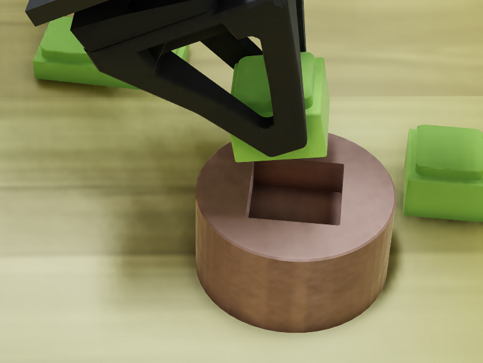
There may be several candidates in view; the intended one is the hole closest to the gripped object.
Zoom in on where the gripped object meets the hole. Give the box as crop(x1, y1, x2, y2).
crop(190, 30, 400, 240)
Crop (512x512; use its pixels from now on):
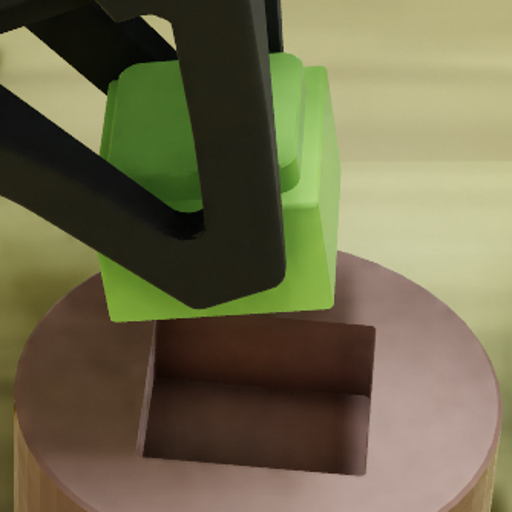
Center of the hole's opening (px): (258, 389)
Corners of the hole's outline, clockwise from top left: (156, 307), (376, 326), (365, 476), (134, 456)
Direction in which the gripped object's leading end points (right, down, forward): [0.15, 0.74, 0.65]
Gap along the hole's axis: 27.2 mm
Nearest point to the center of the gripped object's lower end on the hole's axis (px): (267, 248)
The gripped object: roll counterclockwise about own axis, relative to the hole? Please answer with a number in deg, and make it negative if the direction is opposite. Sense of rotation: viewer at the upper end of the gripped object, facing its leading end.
1
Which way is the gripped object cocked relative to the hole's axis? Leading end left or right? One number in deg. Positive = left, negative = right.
-10
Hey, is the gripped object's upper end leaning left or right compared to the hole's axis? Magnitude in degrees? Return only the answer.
Left, 10 deg
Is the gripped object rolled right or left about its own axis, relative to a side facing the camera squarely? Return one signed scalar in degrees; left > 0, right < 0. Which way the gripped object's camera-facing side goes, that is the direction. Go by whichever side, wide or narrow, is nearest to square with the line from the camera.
10
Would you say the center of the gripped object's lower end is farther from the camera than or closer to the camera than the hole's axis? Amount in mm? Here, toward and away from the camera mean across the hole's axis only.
Farther, 0.3 mm
